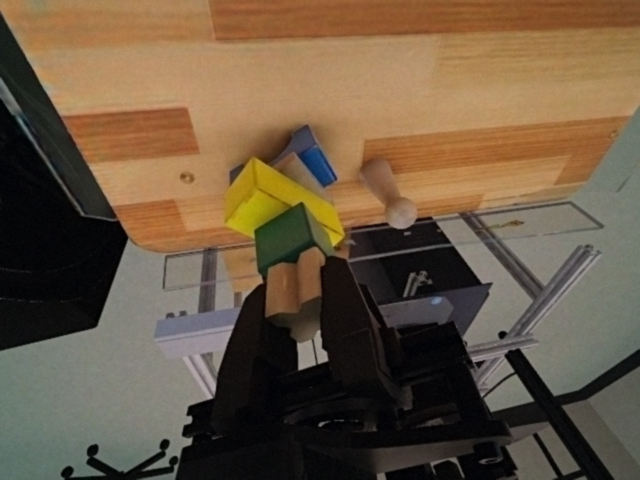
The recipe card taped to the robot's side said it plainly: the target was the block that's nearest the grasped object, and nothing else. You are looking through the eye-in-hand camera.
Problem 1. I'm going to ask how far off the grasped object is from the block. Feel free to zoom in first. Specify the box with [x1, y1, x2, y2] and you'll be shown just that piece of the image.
[250, 210, 410, 370]
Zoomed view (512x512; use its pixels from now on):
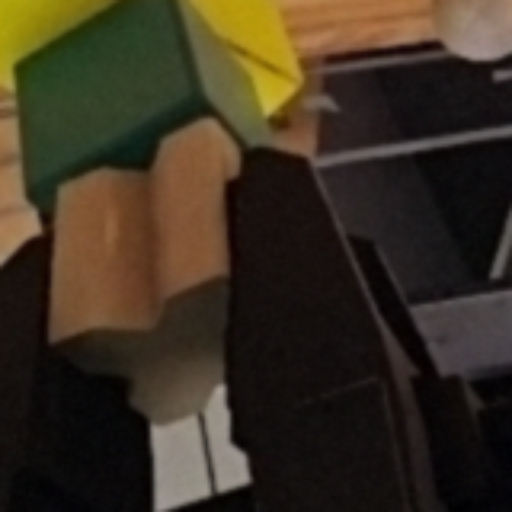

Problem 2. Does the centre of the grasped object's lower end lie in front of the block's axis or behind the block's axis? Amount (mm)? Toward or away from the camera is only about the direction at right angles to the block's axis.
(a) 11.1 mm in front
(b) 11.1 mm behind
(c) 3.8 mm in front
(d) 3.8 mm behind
c

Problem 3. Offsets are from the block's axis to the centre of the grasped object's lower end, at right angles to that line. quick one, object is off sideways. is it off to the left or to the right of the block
to the right

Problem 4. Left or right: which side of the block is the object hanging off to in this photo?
right

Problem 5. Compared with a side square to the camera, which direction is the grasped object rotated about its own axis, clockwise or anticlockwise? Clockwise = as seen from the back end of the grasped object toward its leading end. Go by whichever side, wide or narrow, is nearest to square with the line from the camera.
anticlockwise

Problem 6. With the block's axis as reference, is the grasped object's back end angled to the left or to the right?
left

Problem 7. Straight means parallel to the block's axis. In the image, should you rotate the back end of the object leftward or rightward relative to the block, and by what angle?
Rightward, 8°
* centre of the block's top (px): (166, 204)
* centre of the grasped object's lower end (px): (180, 201)
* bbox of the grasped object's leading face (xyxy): [54, 113, 300, 276]
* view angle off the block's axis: 50°
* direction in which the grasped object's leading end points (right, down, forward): [-0.06, -0.69, 0.72]
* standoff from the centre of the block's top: 3.3 mm
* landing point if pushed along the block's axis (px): (176, 183)
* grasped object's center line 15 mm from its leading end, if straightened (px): (201, 288)
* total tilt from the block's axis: 8°
